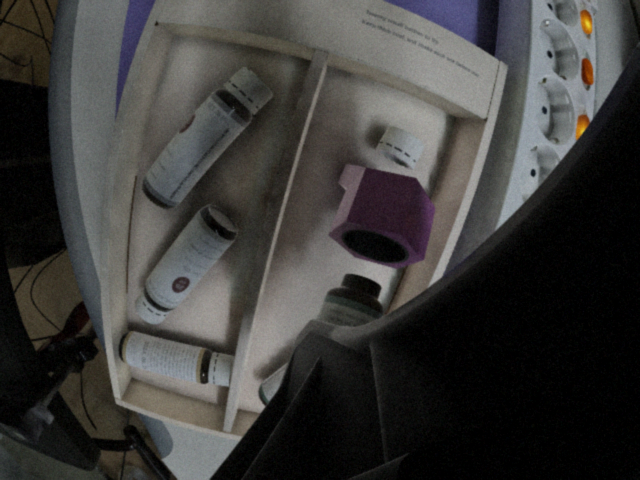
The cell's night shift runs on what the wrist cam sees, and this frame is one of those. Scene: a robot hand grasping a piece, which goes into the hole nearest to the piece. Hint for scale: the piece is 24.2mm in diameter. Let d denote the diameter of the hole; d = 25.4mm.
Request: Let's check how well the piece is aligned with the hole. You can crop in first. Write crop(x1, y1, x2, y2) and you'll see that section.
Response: crop(270, 190, 440, 360)
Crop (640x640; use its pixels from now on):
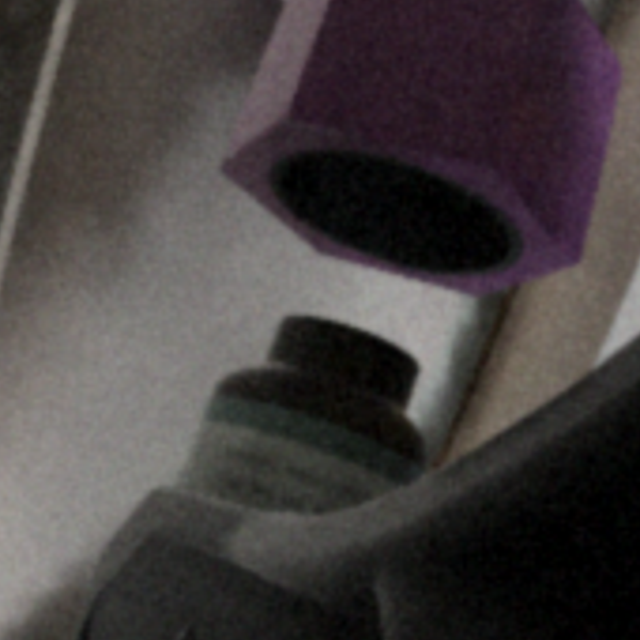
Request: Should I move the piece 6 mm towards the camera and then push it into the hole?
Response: Yes. It's already straight, so go ahead.
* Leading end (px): (348, 347)
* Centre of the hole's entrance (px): (394, 217)
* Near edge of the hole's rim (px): (410, 169)
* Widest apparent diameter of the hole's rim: 240 px
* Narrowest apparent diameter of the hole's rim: 92 px
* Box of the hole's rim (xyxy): [281, 156, 510, 271]
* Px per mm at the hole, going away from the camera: 3.6
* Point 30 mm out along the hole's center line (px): (302, 487)
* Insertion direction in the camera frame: [0.35, -0.87, 0.34]
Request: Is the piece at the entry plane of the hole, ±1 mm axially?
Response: No
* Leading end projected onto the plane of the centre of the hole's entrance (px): (386, 235)
